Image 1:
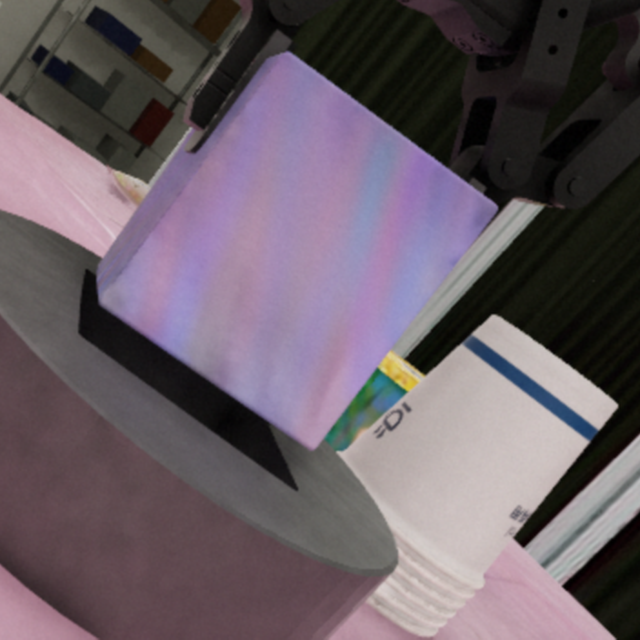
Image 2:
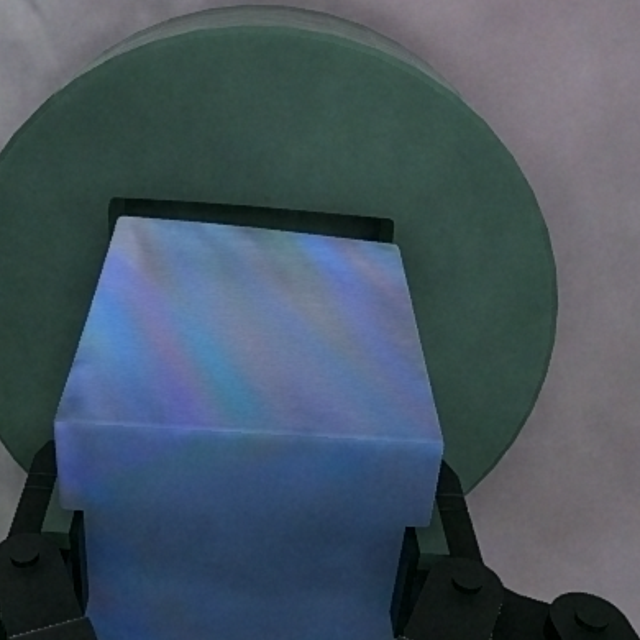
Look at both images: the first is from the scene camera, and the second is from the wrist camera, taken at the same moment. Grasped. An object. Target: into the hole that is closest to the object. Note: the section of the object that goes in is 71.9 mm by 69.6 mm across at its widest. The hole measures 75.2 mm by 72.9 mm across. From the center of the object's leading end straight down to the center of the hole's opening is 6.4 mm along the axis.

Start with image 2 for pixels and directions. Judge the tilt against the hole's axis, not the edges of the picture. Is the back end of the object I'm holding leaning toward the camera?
No.

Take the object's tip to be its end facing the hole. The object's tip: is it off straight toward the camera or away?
Toward, by 5°.

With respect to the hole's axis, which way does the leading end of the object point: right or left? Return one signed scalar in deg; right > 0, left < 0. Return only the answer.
-2

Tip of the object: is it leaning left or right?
Left.

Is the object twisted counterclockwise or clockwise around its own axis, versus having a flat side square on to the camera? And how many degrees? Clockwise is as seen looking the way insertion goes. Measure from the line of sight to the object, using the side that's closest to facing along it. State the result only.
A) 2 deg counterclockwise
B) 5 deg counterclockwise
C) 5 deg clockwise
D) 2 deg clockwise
C

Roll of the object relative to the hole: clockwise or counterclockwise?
Clockwise

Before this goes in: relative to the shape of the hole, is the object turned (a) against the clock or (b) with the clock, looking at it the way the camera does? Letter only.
b
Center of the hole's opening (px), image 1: (179, 366)
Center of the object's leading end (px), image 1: (190, 348)
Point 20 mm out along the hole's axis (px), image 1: (221, 314)
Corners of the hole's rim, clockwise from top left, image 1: (85, 268), (256, 391), (299, 493), (71, 331)
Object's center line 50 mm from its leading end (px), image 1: (293, 207)
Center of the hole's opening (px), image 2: (245, 340)
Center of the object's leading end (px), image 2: (247, 352)
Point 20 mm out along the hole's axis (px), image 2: (242, 377)
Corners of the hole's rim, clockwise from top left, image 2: (109, 197), (404, 212), (366, 468), (112, 449)
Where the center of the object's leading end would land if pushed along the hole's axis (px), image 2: (248, 341)
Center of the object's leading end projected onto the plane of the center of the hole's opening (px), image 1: (177, 364)
